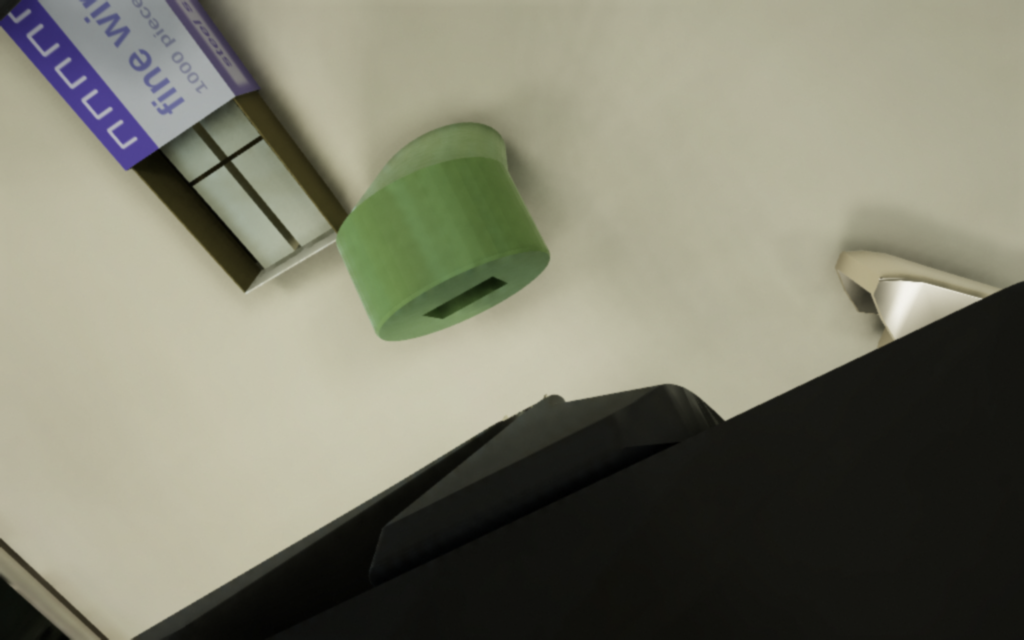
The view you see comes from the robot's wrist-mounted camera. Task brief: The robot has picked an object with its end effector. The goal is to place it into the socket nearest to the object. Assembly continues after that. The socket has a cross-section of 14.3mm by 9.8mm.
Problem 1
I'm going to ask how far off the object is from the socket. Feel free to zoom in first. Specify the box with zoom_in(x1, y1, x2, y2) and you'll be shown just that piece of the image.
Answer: zoom_in(370, 210, 600, 440)
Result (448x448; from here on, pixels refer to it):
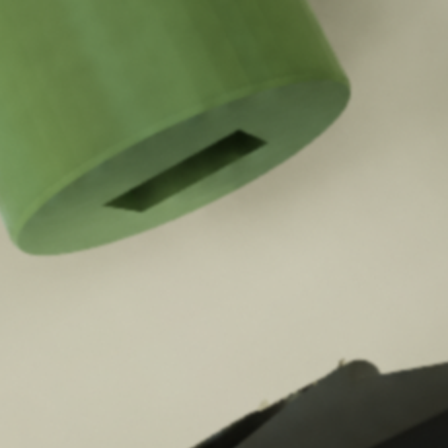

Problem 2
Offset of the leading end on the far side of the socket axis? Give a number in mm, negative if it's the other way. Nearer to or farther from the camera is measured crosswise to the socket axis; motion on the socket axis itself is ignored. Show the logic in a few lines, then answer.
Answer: Leading end at (300, 385), socket at (187, 173)
Gap along the axis ≈ 21.8 mm
Pushed straight in, it lands at (200, 178)
Its miss has a component of 10.2 px further from the camera
Scale that way ≈ 2.45 px/mm
Offset = 10.2 / 2.45 = 4.2 mm
Final answer: 4.2

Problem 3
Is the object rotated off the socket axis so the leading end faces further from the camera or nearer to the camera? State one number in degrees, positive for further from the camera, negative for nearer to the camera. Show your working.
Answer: If it were straight, the object would be seen about 88° from end-on
It's seen about 99° from end-on
Its back end leans 99 - 88 = 11° further from the camera, so its leading end points nearer to the camera
Final answer: -11

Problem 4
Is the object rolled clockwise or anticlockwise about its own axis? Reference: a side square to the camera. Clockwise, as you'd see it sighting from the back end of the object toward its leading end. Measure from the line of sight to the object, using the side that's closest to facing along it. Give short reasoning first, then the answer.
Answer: Across its leading end, its midline runs from (258, 407) to (342, 363)
Square to the camera, that would run from (257, 409) to (342, 361)
So it's rolled about 13° anticlockwise
Final answer: Anticlockwise

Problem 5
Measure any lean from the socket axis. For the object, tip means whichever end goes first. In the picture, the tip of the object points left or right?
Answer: left

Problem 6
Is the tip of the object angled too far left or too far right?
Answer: Too far left

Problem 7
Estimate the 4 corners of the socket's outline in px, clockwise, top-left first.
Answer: (101, 205), (238, 129), (268, 142), (142, 212)

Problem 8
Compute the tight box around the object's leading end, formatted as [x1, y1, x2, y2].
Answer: [254, 358, 344, 413]

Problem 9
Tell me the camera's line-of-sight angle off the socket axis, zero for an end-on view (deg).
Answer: 76
